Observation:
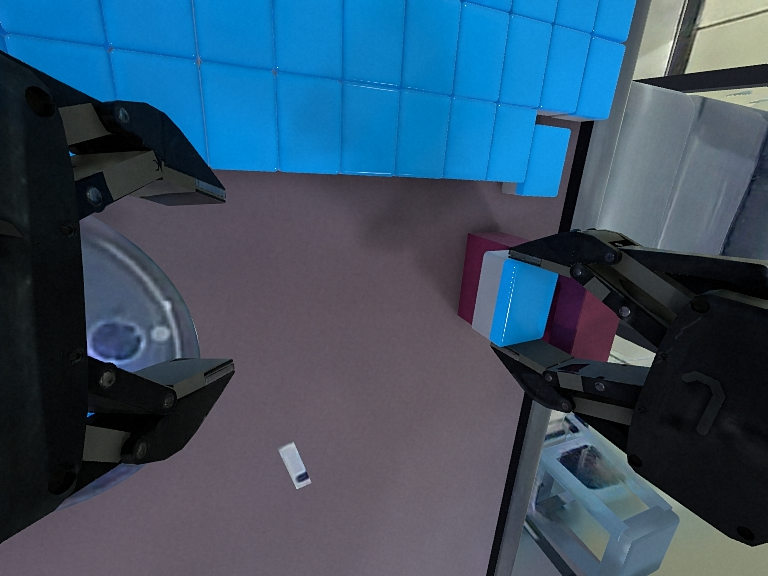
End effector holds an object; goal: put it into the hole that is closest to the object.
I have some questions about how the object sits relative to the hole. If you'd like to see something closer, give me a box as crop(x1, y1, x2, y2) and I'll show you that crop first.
crop(410, 140, 640, 370)
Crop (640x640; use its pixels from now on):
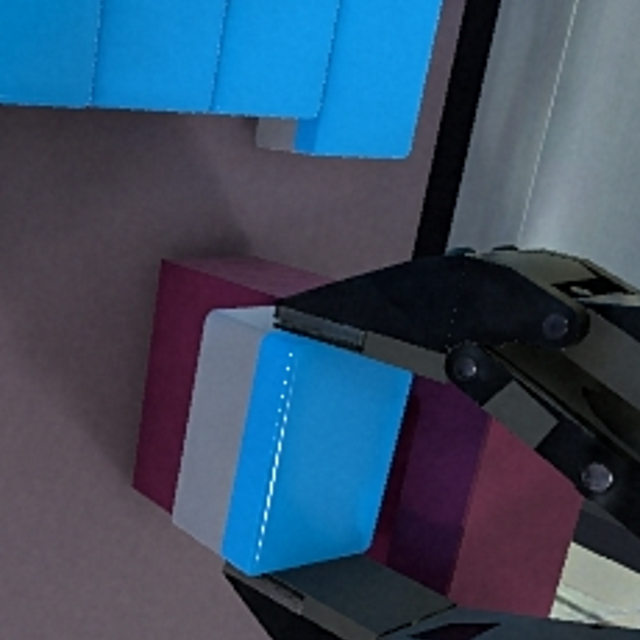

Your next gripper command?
Tilt the object's rear end 3° away from the camera, pivoting on its leading end. Move the object 13.7 mm down in the image and 12.1 mm away from the camera. Then push it straight in.
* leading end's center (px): (349, 425)
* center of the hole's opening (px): (350, 485)
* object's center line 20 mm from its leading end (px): (283, 434)
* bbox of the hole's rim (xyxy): [290, 362, 422, 611]
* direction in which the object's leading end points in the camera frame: [0.90, -0.09, 0.42]
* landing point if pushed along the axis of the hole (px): (380, 422)
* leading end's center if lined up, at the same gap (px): (320, 489)
